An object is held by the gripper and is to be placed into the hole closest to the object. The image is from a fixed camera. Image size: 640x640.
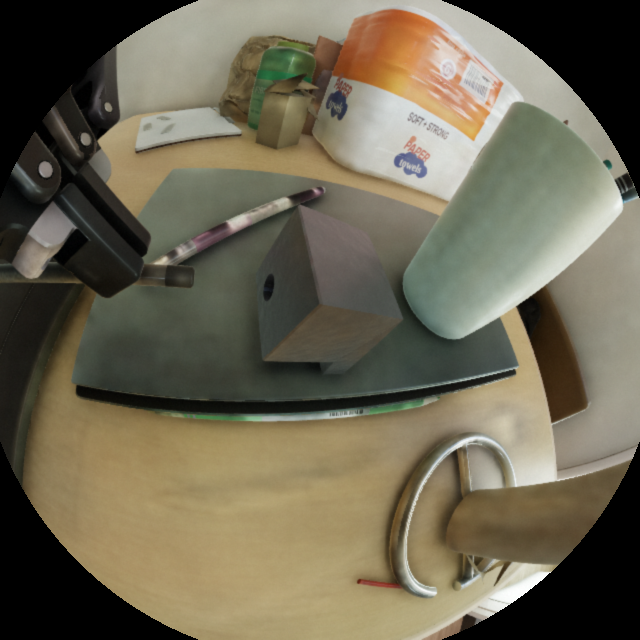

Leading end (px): (194, 277)
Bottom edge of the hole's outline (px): (266, 301)
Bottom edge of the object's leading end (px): (193, 288)
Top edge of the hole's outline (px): (271, 273)
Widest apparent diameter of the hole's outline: 29 px
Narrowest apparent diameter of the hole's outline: 10 px
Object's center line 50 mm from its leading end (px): (75, 272)
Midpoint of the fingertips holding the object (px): (127, 270)
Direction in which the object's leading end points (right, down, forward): [0.88, 0.04, 0.47]
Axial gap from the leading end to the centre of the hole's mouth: 28 mm
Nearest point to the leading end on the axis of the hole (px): (195, 275)
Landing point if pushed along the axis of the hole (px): (263, 288)

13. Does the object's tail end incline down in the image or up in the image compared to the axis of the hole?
Down

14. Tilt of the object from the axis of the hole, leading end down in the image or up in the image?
Up

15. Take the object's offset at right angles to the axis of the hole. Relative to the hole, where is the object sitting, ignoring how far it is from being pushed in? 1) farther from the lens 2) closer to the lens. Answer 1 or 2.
1

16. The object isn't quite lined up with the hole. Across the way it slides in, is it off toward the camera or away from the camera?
away

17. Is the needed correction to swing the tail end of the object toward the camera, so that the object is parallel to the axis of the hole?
Yes

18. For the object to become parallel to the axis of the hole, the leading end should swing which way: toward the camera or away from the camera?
Away
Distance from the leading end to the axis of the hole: 5 mm
